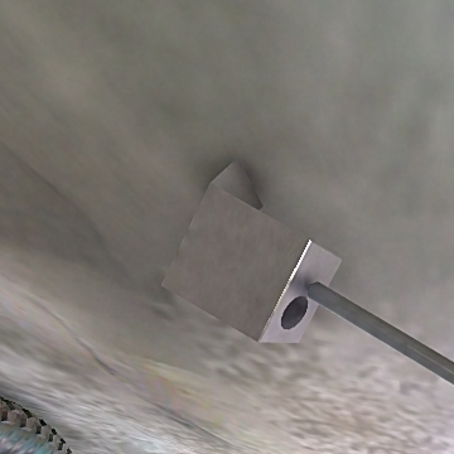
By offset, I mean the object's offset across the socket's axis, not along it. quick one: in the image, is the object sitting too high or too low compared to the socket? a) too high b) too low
a
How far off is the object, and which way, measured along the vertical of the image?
9 mm toward the top
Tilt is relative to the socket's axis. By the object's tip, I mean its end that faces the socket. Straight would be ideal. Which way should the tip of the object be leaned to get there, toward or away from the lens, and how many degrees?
Toward the lens, 5°
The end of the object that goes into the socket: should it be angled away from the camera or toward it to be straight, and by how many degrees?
Toward the camera, 5°
